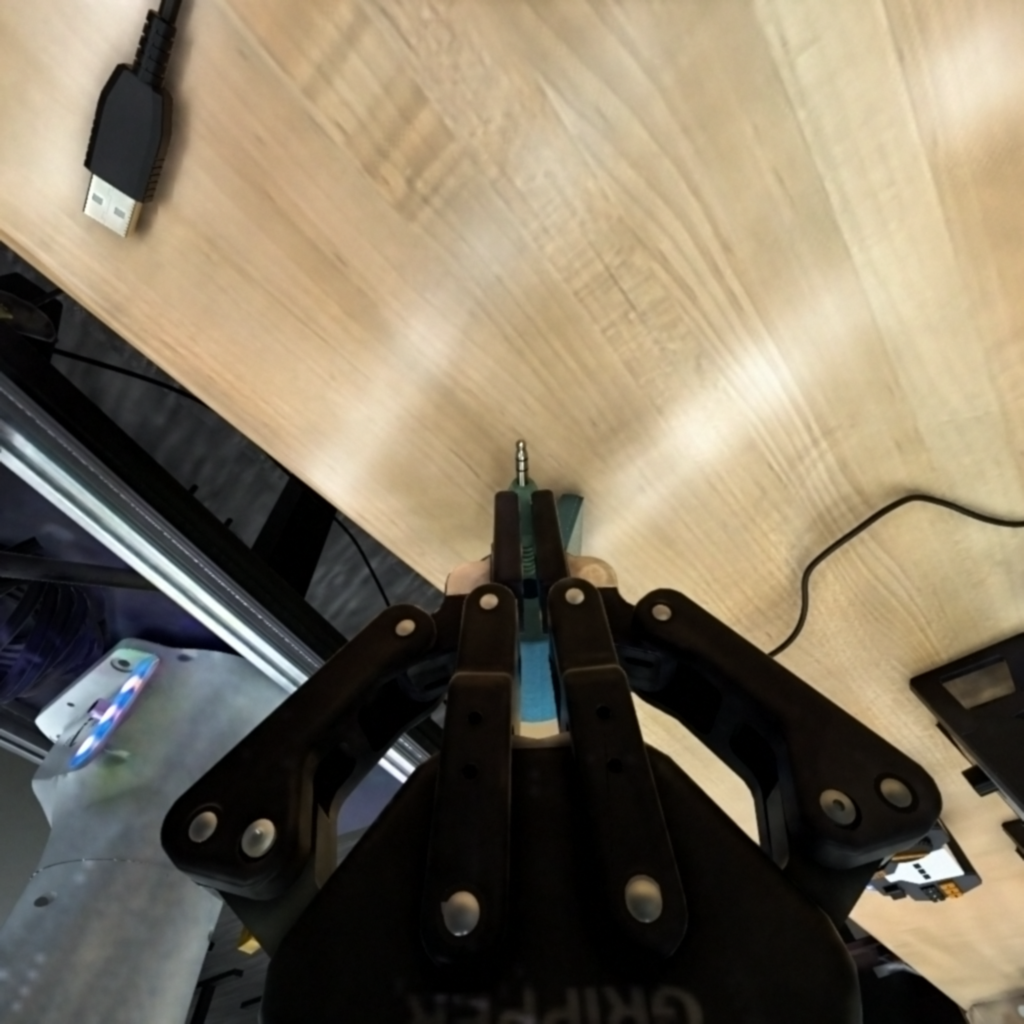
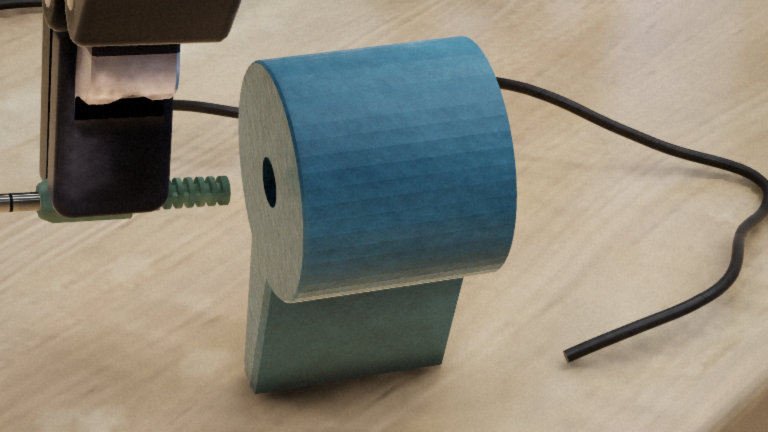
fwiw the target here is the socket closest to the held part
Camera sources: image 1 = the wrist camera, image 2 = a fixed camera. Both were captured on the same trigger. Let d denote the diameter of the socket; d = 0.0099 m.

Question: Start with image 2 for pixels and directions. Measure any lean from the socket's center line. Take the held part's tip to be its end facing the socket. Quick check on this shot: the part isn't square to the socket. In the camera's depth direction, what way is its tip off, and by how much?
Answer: Away from the camera, 3°
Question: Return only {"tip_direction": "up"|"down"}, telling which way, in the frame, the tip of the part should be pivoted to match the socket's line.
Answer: {"tip_direction": "up"}
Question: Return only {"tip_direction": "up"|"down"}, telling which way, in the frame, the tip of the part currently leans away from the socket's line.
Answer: {"tip_direction": "down"}
